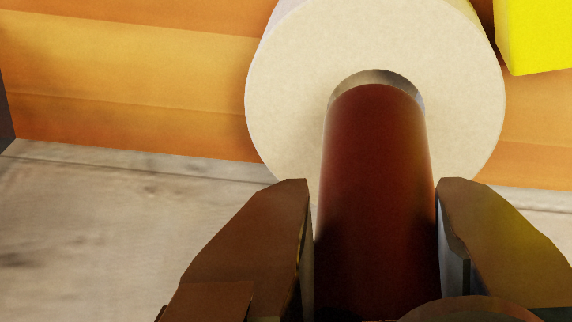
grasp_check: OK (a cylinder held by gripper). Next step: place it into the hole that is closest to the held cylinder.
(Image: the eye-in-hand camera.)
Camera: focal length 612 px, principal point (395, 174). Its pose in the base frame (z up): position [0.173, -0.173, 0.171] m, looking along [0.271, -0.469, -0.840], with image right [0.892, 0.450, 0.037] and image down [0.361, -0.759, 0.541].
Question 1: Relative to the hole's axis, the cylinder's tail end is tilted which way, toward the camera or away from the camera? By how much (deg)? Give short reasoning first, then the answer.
Leading end at (374, 125)
50 mm back along its center line: (378, 272)
If it were straight, that would be at (376, 246)
The difference has a component of 27.8 px away from the camera
At about 3.85 px/mm, that's 27.8 / 3.85 = 7.2 mm
Its tail end leans asin(7.2 / 50) = 8° that way, so its leading end points toward the camera
So: away, 8 degrees
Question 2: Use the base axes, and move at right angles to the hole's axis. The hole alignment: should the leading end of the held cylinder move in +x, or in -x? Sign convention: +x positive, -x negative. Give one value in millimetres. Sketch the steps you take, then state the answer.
Move right ≈ 0.4 mm, along [0.89, 0.45, 0.00]
Move away from the camera ≈ 7.0 mm, along [0.45, -0.89, 0.00]
x: 0.4 × 0.89 + 7.0 × 0.45 = 3.5 mm
So: 3.5
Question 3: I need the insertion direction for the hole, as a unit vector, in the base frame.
[0.00, 0.00, -1.00]
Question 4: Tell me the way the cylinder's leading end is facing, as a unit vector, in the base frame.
[-0.07, 0.13, -0.99]
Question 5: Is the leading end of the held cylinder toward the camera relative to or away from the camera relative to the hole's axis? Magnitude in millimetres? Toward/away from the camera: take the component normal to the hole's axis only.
toward, 7.0 mm
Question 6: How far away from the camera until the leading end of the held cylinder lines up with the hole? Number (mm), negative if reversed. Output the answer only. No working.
7.0
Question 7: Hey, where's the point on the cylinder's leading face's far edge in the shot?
(375, 164)
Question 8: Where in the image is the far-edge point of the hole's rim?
(376, 157)
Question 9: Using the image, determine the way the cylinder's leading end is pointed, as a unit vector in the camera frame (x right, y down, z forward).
[-0.04, -0.66, 0.75]
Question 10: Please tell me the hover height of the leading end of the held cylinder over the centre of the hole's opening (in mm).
19.6 mm
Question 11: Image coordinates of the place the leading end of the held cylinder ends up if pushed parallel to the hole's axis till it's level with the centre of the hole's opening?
(374, 93)
